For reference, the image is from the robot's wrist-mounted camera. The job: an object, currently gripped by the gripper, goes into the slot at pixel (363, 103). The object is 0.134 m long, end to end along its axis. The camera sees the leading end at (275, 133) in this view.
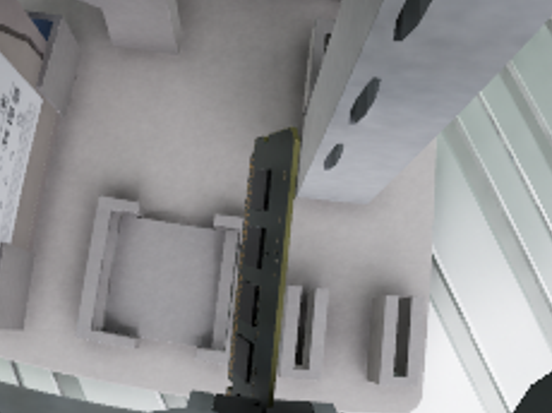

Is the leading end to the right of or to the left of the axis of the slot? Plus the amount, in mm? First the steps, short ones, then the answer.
Leading end at (275, 133), slot at (363, 103)
Gap along the axis ≈ 11.3 mm
Pushed straight in, it lands at (280, 86)
Its miss has a component of 84.0 px to the left
Scale that way ≈ 4.24 px/mm
Offset = 84.0 / 4.24 = 19.8 mm
Answer: left, 19.8 mm
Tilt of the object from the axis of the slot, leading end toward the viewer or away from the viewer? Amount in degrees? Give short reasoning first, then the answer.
If it were straight, the object would be seen about 73° from end-on
It's seen about 82° from end-on
Its back end leans 82 - 73 = 9° away from the viewer, so its leading end points toward the viewer
Answer: toward, 9°
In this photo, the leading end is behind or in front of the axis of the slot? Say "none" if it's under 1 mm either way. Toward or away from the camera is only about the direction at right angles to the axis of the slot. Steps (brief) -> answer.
Leading end at (275, 133), slot at (363, 103)
Gap along the axis ≈ 11.3 mm
Pushed straight in, it lands at (280, 86)
Its miss has a component of 8.8 px toward the viewer
Scale that way ≈ 1.52 px/mm
Offset = 8.8 / 1.52 = 5.8 mm
Answer: in front
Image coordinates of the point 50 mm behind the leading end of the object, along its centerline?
(252, 352)
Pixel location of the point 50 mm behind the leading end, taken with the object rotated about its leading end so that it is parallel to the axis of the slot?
(249, 356)
